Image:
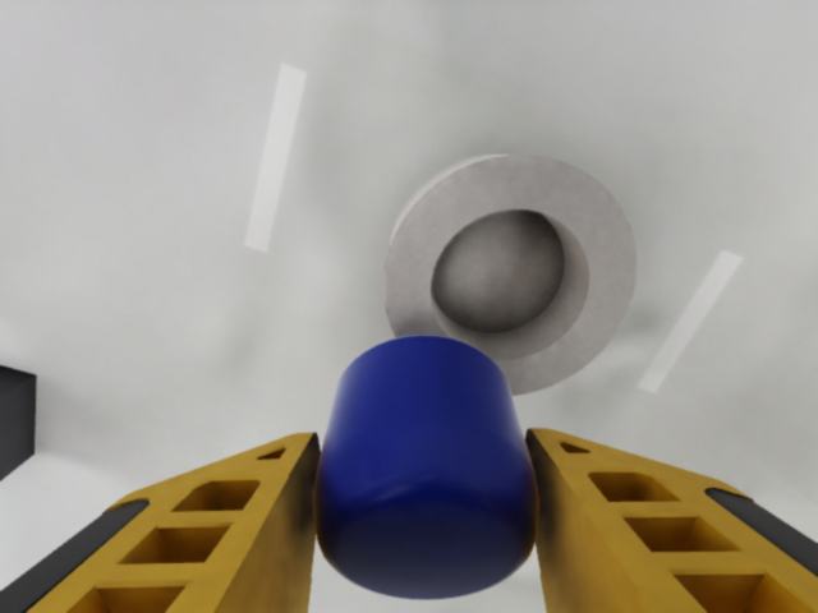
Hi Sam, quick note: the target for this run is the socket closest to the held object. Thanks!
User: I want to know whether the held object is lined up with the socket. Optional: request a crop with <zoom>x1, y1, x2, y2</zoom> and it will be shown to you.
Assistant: <zoom>160, 113, 660, 613</zoom>
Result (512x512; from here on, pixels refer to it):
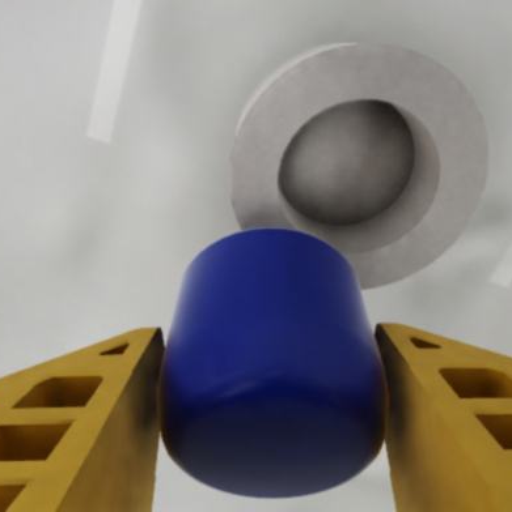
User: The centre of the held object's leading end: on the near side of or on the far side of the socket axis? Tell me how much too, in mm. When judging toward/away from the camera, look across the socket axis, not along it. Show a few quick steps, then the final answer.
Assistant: Leading end at (268, 294), socket at (358, 181)
Gap along the axis ≈ 20.3 mm
Pushed straight in, it lands at (266, 254)
Its miss has a component of 44.3 px to the far side
Scale that way ≈ 3.19 px/mm
Offset = 44.3 / 3.19 = 13.9 mm
=> Far side, 13.9 mm
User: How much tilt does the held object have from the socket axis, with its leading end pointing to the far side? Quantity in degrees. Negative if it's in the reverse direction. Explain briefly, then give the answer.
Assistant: Leading end at (268, 294)
30 mm back along its center line: (272, 409)
If it were straight, that would be at (273, 388)
The difference has a component of 23.5 px to the far side
At about 4.24 px/mm, that's 23.5 / 4.24 = 5.5 mm
Its rear end leans asin(5.5 / 30) = 11° that way, so its leading end points to the near side
=> -11
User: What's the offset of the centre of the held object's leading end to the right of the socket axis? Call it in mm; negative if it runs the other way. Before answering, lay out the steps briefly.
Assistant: Leading end at (268, 294), socket at (358, 181)
Gap along the axis ≈ 20.3 mm
Pushed straight in, it lands at (266, 254)
Its miss has a component of 109.0 px left
Scale that way ≈ 3.53 px/mm
Offset = 109.0 / 3.53 = 30.9 mm
=> -30.9
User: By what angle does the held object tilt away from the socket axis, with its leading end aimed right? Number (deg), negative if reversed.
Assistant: +4
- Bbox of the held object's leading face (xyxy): [182, 223, 356, 350]
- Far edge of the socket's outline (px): (375, 249)
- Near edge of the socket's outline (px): (338, 103)
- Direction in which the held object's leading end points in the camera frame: [0.01, -0.53, 0.85]
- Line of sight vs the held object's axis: 45 degrees
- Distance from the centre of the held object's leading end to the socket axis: 33.9 mm
